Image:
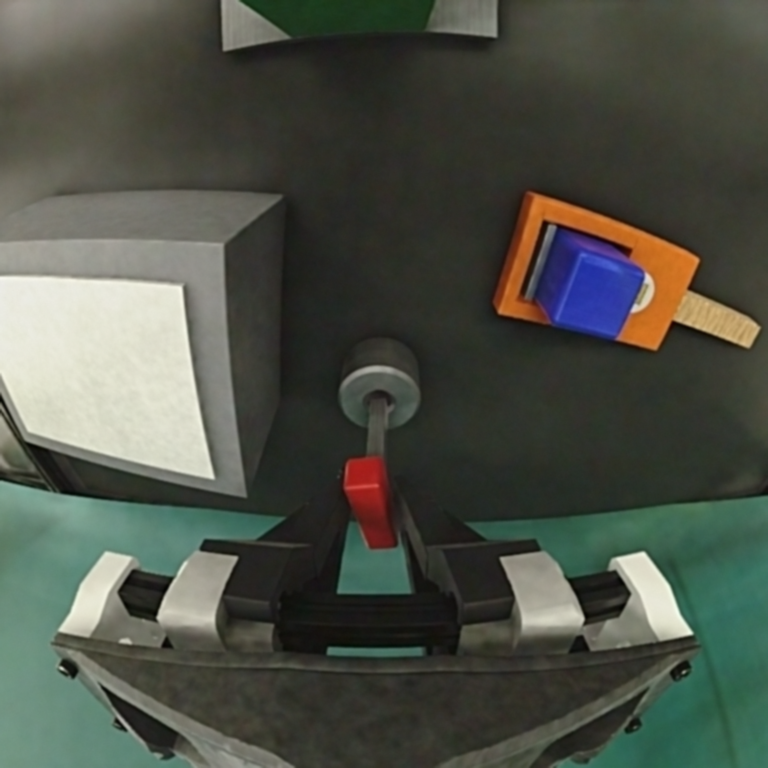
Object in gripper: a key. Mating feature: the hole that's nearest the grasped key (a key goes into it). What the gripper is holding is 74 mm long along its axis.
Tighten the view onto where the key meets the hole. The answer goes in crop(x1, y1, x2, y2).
crop(330, 370, 430, 470)
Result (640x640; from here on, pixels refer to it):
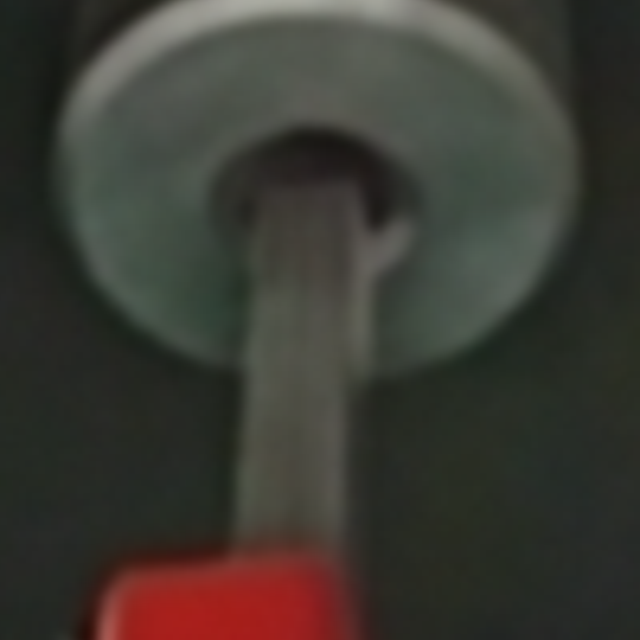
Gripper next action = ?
It's lined up and straight, so guide it straight in.
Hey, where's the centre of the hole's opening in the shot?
[314, 207]
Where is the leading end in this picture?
[316, 217]
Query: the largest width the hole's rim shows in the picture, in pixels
199
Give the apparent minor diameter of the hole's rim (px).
151
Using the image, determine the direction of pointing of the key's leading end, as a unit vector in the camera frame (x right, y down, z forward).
[0.02, -0.60, 0.80]
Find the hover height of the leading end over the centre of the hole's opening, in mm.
1.0
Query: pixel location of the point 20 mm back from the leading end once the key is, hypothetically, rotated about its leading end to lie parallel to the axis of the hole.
[307, 386]
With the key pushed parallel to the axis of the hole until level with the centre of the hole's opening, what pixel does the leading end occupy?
[316, 209]
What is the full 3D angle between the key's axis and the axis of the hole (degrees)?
0.9
